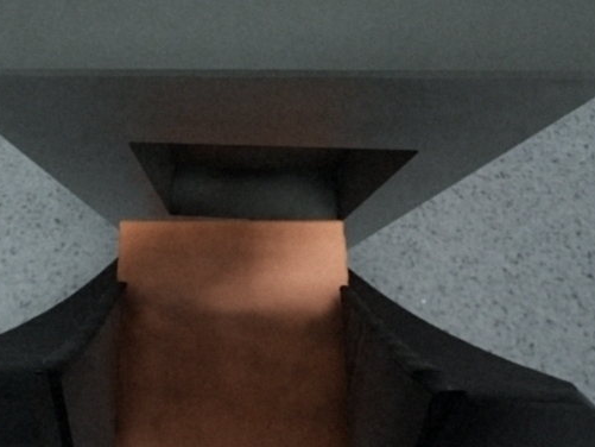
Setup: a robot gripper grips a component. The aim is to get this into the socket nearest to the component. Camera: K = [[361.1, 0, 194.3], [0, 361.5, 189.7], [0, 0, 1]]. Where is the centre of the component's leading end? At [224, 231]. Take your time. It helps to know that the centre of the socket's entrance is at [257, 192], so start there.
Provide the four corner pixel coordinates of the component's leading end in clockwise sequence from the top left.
[118, 219], [344, 219], [292, 239], [150, 239]
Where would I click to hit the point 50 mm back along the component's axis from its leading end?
[227, 384]
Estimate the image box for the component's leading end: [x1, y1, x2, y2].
[118, 219, 344, 239]
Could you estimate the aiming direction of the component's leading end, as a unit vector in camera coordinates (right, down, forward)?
[0.00, -0.97, 0.22]
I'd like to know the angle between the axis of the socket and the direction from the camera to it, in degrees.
70.4 degrees
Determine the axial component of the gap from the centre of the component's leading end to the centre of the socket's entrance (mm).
7.8 mm
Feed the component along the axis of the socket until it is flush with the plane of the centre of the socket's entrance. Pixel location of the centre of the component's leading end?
[226, 210]
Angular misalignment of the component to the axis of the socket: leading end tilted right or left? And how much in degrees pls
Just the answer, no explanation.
left, 3.7 degrees
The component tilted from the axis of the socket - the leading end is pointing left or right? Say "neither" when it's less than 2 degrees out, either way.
left
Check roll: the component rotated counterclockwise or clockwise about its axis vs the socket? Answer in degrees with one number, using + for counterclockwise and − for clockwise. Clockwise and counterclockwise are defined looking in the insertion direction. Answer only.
-4.1
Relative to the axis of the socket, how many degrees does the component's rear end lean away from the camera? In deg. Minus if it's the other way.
+7.0
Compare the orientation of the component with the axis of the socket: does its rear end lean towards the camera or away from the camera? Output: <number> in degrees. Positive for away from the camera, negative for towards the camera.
+7.0
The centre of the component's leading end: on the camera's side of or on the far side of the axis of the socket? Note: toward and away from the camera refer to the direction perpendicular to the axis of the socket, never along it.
far side
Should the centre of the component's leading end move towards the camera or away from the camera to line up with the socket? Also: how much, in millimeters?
towards, 21.4 mm
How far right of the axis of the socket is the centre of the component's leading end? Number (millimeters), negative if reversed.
-10.2
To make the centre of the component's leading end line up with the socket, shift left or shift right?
right
